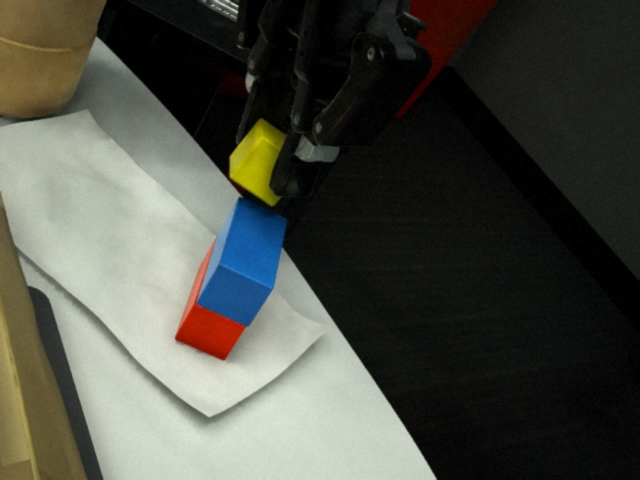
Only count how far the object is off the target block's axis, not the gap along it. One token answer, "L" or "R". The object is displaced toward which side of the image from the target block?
L
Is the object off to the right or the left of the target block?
It's off to the left.
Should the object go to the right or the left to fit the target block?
It should go to the right.
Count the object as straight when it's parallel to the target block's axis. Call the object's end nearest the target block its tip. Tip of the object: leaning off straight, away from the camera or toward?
Toward
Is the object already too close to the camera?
No
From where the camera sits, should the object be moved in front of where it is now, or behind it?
in front
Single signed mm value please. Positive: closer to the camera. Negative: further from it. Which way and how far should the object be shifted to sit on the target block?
30.4
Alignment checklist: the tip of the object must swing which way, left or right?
right
